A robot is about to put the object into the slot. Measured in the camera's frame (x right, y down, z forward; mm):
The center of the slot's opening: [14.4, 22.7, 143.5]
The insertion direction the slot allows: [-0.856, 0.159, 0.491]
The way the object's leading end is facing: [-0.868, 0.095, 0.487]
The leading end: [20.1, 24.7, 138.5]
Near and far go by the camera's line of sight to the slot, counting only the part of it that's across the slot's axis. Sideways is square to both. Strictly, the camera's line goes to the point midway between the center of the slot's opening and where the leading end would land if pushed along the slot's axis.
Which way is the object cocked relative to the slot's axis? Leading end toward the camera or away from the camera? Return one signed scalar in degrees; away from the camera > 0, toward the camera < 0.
-1
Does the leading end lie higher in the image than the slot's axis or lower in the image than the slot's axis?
Lower
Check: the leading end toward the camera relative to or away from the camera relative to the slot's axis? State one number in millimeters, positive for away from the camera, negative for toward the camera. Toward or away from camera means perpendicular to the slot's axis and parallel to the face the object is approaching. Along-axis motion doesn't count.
-1.2
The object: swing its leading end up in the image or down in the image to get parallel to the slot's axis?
Down
